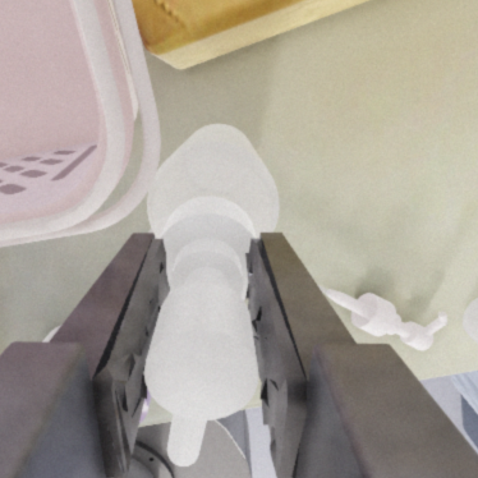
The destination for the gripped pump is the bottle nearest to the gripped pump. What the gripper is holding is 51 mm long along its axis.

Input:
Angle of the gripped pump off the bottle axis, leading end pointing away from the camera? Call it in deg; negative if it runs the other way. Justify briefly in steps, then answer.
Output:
Leading end at (209, 240)
50 mm back along its center line: (197, 384)
If it were straight, that would be at (194, 374)
The difference has a component of 10.1 px farther from the camera
At about 5.73 px/mm, that's 10.1 / 5.73 = 1.8 mm
Its tail end leans asin(1.8 / 50) = 2° that way, so its leading end points closer to the camera
So: -2
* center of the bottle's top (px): (211, 220)
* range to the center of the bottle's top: 10.9 cm
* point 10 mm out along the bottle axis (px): (209, 231)
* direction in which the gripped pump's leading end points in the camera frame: [0.05, -0.38, 0.92]
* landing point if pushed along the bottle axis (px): (211, 222)
